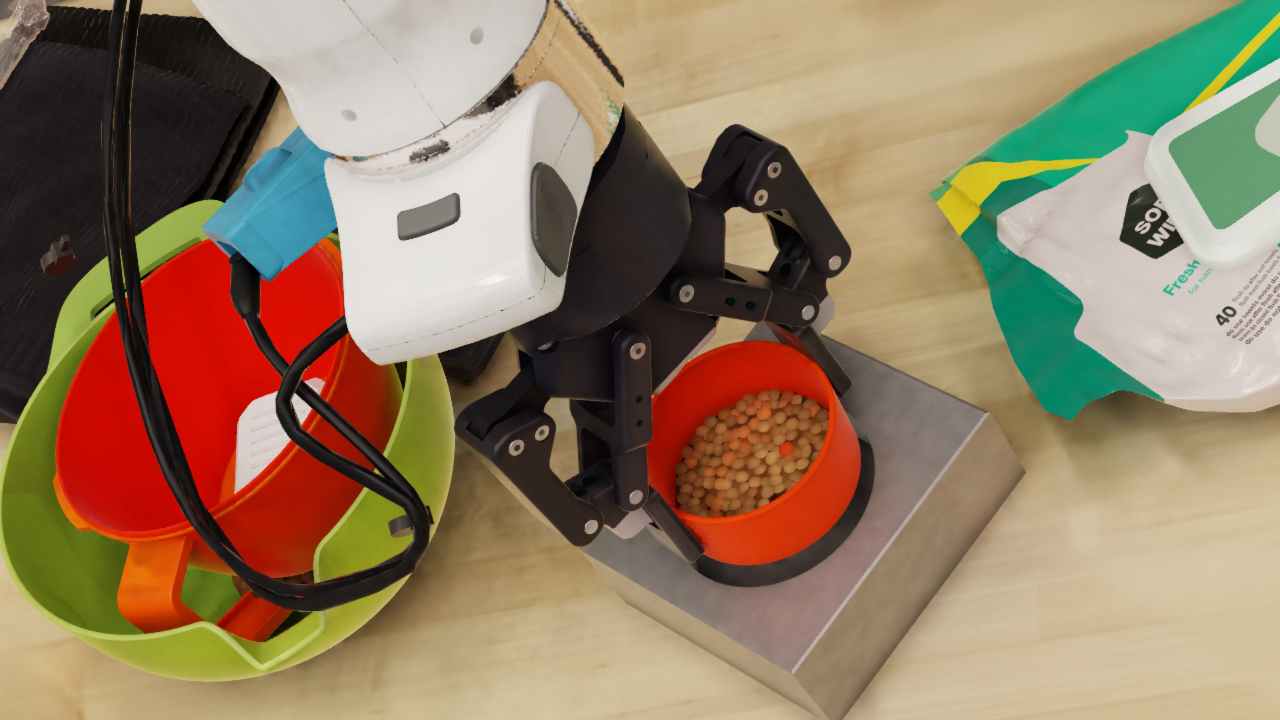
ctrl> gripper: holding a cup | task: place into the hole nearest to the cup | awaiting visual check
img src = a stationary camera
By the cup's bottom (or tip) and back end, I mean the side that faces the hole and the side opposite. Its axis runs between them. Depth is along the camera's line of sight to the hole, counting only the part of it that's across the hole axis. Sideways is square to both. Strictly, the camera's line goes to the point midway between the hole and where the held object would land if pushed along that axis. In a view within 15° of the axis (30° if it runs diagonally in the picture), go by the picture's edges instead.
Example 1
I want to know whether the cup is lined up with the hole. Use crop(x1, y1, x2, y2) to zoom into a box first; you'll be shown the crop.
crop(630, 300, 1050, 720)
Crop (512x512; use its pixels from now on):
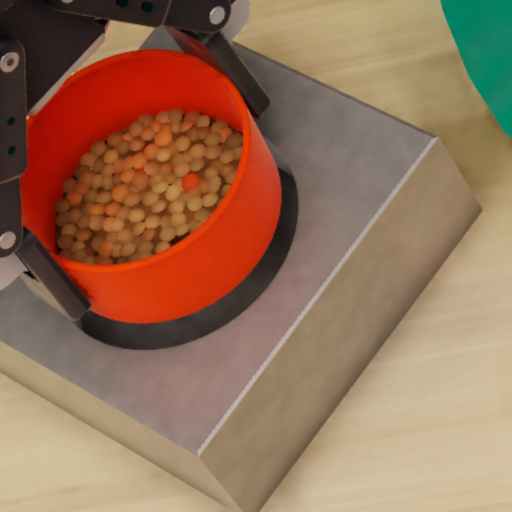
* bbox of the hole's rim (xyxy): [50, 119, 297, 349]
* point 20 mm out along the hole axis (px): (145, 196)
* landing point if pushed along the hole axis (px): (172, 226)
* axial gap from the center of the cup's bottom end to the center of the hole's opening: 6 mm
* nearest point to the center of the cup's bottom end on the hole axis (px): (164, 221)
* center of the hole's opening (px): (172, 232)
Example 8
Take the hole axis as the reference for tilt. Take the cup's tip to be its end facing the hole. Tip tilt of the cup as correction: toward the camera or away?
As correction, the tip should be tilted 3° toward the camera.
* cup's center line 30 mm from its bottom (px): (130, 163)
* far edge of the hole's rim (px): (112, 151)
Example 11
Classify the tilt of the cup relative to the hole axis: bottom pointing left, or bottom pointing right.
left
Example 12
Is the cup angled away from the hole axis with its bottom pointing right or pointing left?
left
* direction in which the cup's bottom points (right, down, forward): [0.36, 0.53, 0.76]
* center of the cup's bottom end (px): (164, 215)
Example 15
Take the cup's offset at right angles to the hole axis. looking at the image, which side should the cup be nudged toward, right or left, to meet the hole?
left
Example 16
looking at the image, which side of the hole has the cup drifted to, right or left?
right
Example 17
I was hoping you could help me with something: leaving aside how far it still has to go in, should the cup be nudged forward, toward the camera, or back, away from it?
forward
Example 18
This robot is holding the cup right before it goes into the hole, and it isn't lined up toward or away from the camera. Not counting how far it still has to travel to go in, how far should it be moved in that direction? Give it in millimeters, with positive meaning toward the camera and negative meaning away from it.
+2 mm
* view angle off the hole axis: 40 degrees
